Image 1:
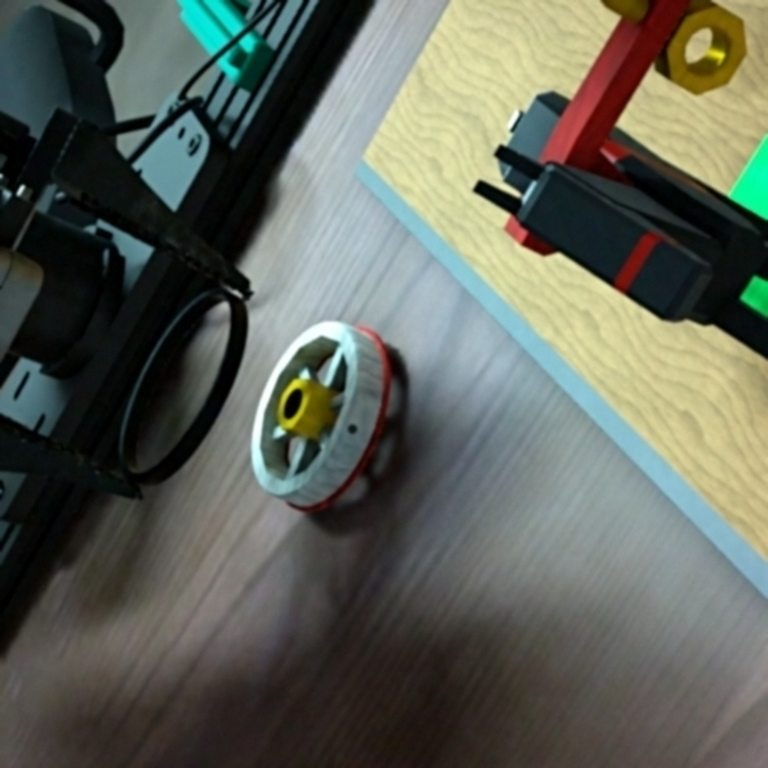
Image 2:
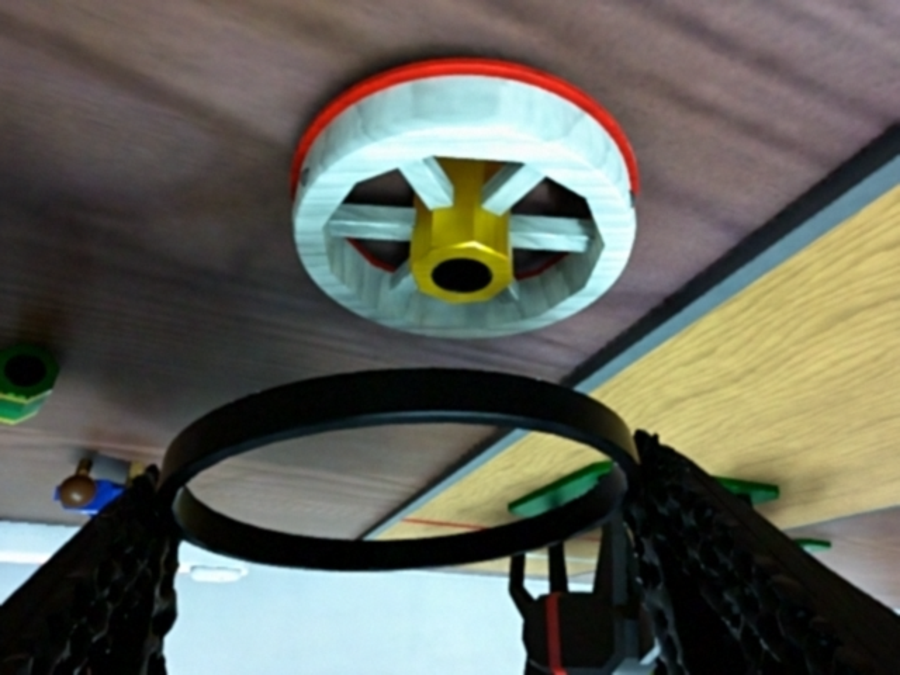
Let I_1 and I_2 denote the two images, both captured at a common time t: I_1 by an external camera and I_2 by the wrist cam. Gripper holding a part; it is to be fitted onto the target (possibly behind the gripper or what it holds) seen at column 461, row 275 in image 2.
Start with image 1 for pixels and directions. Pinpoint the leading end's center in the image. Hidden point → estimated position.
(189, 389)
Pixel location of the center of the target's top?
(292, 403)
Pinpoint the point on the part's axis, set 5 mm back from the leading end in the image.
(177, 383)
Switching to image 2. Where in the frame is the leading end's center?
(406, 481)
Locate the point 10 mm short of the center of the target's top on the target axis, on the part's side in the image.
(460, 320)
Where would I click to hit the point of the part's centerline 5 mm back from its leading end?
(407, 512)
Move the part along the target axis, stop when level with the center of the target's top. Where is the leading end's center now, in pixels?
(419, 278)
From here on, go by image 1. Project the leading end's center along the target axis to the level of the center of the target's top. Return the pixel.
(286, 426)
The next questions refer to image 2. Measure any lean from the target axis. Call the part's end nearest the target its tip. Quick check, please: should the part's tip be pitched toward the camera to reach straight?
Yes
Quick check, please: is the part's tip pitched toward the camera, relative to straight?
No
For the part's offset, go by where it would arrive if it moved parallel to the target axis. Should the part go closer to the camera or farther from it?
Closer
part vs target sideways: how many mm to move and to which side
8.2 mm, right
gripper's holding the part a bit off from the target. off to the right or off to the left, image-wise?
to the left
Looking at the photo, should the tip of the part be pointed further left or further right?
It should be pointed further right.
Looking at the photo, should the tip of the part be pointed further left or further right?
It should be pointed further right.
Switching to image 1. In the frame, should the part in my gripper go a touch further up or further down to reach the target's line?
up
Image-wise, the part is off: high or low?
Low
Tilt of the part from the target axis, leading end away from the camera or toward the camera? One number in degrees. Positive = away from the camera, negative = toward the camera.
-5
